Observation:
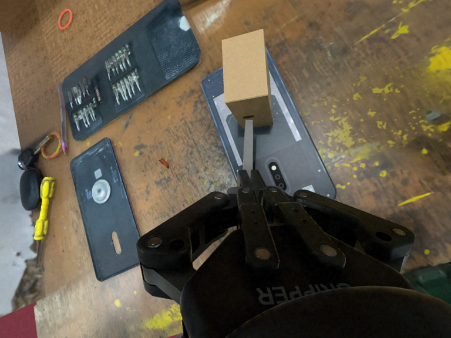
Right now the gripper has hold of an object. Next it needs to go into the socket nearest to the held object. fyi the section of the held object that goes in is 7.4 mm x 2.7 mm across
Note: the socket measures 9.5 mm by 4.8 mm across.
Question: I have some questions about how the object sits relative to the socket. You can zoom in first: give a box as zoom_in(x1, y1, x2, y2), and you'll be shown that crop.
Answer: zoom_in(210, 70, 310, 170)
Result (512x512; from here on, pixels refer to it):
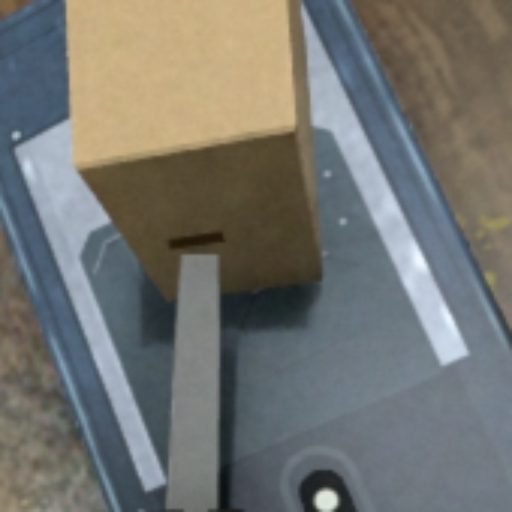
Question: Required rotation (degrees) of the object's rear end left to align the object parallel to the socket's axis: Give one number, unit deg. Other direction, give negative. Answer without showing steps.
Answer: -5
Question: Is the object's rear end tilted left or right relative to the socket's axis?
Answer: Left
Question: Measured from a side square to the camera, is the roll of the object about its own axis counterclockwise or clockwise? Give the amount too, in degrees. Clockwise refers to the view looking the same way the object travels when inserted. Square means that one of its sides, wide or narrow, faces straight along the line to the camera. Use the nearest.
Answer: Hard to tell from this view: somewhere between 38° clockwise and 8° clockwise. A closer look or another angle would help.
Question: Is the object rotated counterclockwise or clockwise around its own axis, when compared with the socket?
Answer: Clockwise
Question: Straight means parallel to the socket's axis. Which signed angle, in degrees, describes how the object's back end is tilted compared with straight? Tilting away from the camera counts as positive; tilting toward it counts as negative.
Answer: +20°
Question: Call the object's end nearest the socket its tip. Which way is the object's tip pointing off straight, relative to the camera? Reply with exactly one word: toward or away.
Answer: toward
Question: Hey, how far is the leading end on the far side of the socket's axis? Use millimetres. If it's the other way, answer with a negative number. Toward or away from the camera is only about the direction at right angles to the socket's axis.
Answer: -6.3
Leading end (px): (199, 254)
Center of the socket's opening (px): (194, 240)
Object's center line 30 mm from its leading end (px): (194, 440)
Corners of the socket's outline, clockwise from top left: (163, 239), (221, 231), (225, 241), (169, 250)
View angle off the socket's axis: 68°
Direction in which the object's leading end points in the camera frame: [0.00, -0.97, -0.23]
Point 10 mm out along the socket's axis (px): (198, 298)
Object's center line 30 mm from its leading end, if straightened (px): (210, 439)
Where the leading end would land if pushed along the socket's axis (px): (197, 225)
